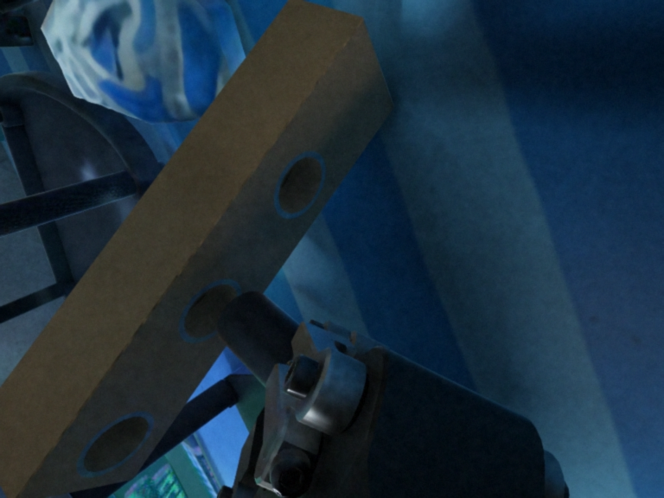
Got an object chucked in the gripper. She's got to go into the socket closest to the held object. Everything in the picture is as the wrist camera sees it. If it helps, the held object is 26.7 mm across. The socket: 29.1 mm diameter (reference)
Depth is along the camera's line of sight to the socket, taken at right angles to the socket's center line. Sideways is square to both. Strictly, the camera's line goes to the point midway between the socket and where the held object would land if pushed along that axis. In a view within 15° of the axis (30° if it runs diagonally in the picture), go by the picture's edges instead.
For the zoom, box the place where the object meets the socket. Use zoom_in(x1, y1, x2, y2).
zoom_in(170, 250, 330, 410)
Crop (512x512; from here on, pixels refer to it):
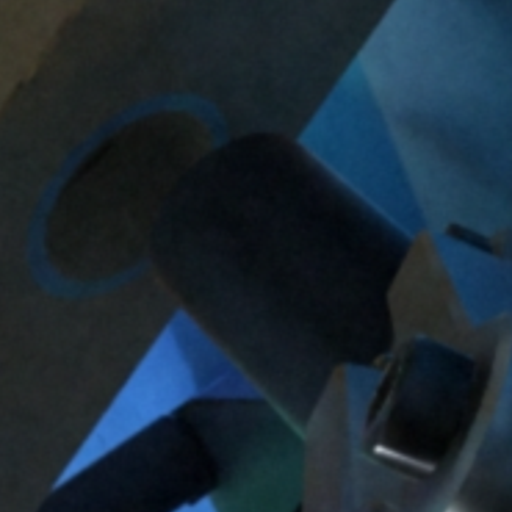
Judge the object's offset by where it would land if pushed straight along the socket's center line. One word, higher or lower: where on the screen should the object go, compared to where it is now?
lower
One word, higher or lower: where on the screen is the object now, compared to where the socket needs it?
higher
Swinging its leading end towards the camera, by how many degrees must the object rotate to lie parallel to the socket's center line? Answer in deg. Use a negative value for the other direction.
10.5
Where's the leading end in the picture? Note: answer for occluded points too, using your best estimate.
(237, 218)
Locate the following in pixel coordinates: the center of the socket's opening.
(133, 196)
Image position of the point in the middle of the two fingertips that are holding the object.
(418, 345)
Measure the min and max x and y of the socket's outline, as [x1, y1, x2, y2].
[45, 110, 213, 281]
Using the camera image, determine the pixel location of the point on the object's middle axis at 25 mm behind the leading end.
(343, 319)
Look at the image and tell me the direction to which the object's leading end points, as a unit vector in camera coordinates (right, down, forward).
[-0.67, -0.41, 0.62]
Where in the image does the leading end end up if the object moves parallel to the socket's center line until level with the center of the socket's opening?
(154, 148)
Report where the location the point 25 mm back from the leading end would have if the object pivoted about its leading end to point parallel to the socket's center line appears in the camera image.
(362, 325)
